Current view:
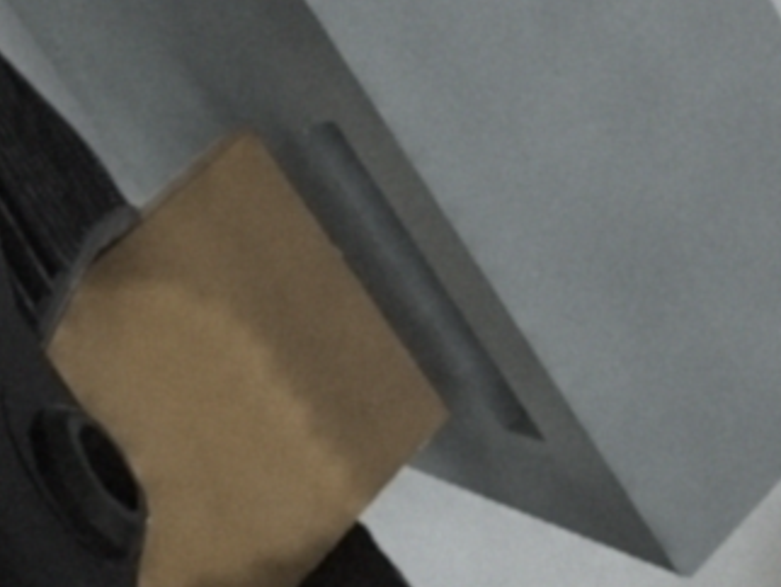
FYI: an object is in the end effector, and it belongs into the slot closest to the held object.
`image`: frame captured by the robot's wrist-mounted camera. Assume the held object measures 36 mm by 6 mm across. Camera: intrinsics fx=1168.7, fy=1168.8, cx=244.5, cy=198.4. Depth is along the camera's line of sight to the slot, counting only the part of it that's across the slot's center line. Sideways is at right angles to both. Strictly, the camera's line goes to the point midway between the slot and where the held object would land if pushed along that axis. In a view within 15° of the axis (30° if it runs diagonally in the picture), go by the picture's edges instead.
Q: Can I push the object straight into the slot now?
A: No. Tilt the object's rear end 4° up in the image and 6° away from the camera, pivoting on its leading end. Move the object 6.0 mm down in the image and 6.1 mm toward the camera. Then slide it straight in.
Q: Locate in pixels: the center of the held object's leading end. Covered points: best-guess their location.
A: (340, 275)
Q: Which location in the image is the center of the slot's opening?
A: (424, 284)
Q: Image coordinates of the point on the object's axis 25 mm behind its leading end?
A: (161, 450)
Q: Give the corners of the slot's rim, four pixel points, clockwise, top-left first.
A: (300, 126), (334, 120), (547, 442), (503, 429)
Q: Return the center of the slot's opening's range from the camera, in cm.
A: 11.2 cm
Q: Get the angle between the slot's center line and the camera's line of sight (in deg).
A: 69°
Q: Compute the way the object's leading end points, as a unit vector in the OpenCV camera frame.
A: [0.68, -0.61, 0.41]
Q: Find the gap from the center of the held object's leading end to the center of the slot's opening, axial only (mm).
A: 3.7 mm
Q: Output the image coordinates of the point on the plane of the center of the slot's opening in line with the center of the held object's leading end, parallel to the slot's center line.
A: (366, 252)
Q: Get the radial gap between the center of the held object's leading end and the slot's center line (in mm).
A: 8.5 mm
